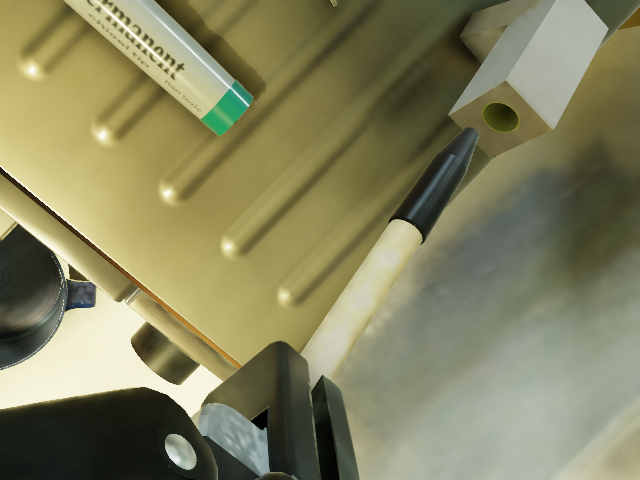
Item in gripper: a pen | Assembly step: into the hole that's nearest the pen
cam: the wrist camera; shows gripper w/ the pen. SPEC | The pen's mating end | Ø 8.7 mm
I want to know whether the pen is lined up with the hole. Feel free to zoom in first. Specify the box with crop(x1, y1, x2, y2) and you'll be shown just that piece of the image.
crop(360, 0, 600, 240)
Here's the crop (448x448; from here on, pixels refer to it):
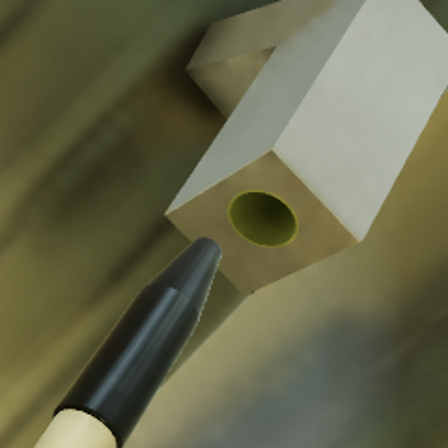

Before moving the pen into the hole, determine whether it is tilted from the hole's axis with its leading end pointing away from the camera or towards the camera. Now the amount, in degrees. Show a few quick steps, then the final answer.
If it were straight, the pen would be seen about 48° from end-on
It's seen about 48° from end-on
Its rear end leans 48 - 48 = 0°
Answer: 0 deg

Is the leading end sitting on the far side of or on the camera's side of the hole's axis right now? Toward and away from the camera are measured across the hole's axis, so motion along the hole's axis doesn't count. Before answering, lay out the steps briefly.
Leading end at (207, 248), hole at (262, 219)
Gap along the axis ≈ 15.9 mm
Pushed straight in, it lands at (256, 171)
Its miss has a component of 38.9 px towards the camera
Scale that way ≈ 5.38 px/mm
Offset = 38.9 / 5.38 = 7.2 mm
Answer: Camera's side

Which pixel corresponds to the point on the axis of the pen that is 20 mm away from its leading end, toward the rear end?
(138, 352)

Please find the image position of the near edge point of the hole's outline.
(276, 197)

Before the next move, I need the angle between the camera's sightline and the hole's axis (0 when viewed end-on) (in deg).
46

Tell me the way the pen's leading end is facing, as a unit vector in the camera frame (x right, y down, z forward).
[0.54, -0.72, 0.44]

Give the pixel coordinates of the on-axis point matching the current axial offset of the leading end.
(216, 295)
